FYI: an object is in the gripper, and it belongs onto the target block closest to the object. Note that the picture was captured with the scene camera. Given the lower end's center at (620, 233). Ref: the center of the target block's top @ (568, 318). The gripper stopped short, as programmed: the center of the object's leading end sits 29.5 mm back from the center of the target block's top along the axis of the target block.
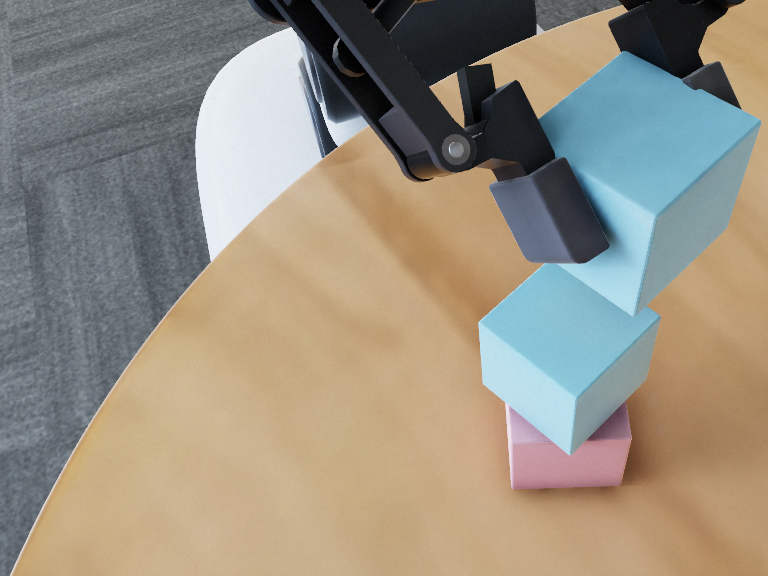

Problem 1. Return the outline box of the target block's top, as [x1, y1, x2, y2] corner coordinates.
[476, 246, 663, 400]

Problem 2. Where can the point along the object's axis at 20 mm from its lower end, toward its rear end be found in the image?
(632, 165)

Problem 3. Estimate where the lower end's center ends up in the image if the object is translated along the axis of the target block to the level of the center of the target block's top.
(609, 312)

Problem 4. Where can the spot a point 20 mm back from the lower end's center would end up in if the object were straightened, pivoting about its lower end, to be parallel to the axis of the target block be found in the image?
(630, 165)

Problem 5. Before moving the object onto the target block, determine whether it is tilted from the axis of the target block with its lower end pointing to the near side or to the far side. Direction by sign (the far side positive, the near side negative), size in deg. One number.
0

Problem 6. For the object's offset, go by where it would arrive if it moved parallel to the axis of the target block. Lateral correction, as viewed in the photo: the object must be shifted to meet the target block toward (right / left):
Left

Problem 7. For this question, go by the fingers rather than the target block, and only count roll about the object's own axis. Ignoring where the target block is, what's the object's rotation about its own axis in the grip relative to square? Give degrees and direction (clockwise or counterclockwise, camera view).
8° counterclockwise

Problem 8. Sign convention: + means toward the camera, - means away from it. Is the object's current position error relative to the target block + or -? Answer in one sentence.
The error is -.

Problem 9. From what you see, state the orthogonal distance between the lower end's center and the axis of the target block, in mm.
9
